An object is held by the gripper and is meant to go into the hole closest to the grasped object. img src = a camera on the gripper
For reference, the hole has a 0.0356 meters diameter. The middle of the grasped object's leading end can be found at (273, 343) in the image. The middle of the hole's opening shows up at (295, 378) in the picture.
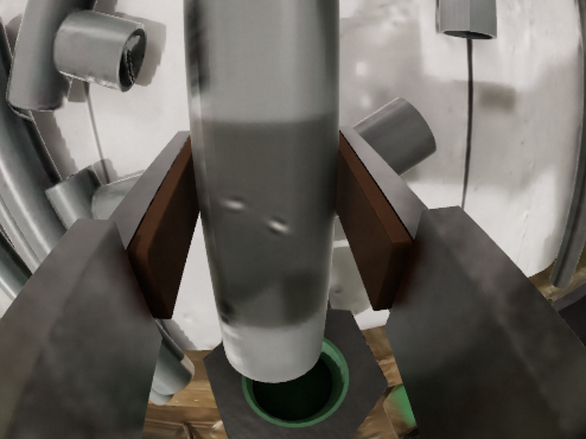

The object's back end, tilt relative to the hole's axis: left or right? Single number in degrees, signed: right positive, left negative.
-1
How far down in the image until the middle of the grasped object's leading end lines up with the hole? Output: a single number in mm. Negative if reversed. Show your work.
Leading end at (273, 343), hole at (295, 378)
Gap along the axis ≈ 10.5 mm
Pushed straight in, it lands at (273, 349)
Its miss has a component of 28.8 px up in the image
Scale that way ≈ 2.52 px/mm
Offset = 28.8 / 2.52 = 11.4 mm
So: +11.4
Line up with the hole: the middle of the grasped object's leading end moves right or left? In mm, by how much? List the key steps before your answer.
Leading end at (273, 343), hole at (295, 378)
Gap along the axis ≈ 10.5 mm
Pushed straight in, it lands at (273, 349)
Its miss has a component of 21.7 px left
Scale that way ≈ 2.75 px/mm
Offset = 21.7 / 2.75 = 7.9 mm
So: Right, 7.9 mm
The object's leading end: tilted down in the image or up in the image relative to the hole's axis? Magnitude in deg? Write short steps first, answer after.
Leading end at (273, 343)
50 mm back along its center line: (268, 222)
If it were straight, that would be at (268, 292)
The difference has a component of 79.6 px up in the image
At about 3.83 px/mm, that's 79.6 / 3.83 = 20.8 mm
Its back end leans asin(20.8 / 50) = 25° that way, so its leading end points down in the image
So: Down, 25 degrees
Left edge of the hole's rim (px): (245, 377)
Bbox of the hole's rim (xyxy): [246, 334, 344, 423]
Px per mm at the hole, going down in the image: 2.5
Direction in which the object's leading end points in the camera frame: [0.02, 0.95, 0.31]
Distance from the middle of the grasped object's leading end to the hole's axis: 13.9 mm
